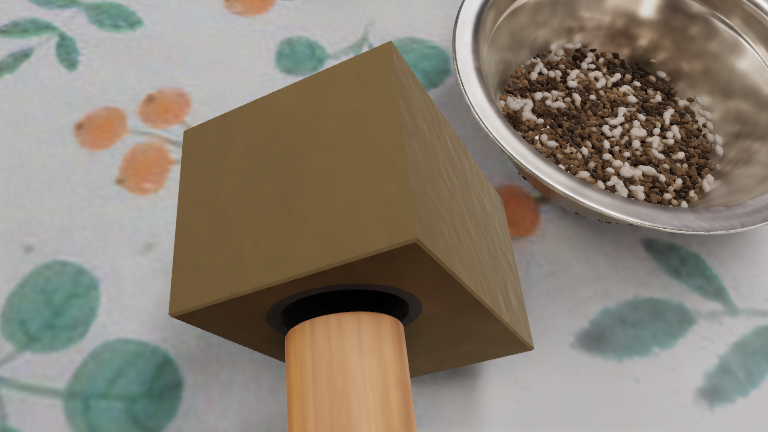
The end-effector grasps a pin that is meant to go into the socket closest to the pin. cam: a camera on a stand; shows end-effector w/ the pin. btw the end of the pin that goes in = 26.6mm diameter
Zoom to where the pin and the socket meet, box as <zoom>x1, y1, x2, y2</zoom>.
<zoom>230, 212, 450, 432</zoom>
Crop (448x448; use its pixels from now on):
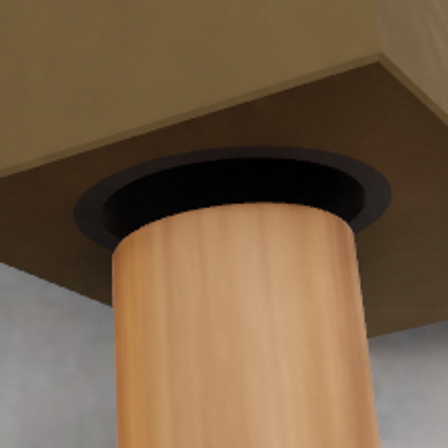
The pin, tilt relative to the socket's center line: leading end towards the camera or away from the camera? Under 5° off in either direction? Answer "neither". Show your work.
If it were straight, the pin would be seen about 70° from end-on
It's seen about 72° from end-on
Its tail end leans 72 - 70 = 2° away from the camera, so its leading end points towards the camera
Answer: neither
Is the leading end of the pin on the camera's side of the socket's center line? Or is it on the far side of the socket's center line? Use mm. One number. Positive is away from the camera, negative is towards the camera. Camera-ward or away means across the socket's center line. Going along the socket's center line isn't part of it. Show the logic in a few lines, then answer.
Leading end at [233, 241], socket at [234, 211]
Gap along the axis ≈ 3.4 mm
Pushed straight in, it lands at [231, 212]
Its miss has a component of 0.8 px away from the camera
Scale that way ≈ 3.34 px/mm
Offset = 0.8 / 3.34 = 0.2 mm
Answer: +0.2
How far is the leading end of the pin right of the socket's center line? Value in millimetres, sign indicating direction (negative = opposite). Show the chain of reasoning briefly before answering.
Leading end at [233, 241], socket at [234, 211]
Gap along the axis ≈ 3.4 mm
Pushed straight in, it lands at [231, 212]
Its miss has a component of 3.0 px left
Scale that way ≈ 9.09 px/mm
Offset = 3.0 / 9.09 = 0.3 mm
Answer: -0.3
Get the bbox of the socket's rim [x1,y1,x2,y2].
[101, 157, 365, 257]
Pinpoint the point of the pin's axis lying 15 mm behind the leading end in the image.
[245, 380]
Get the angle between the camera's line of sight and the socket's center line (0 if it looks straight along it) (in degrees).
69
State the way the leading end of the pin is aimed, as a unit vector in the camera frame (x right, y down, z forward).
[-0.11, -0.88, 0.46]
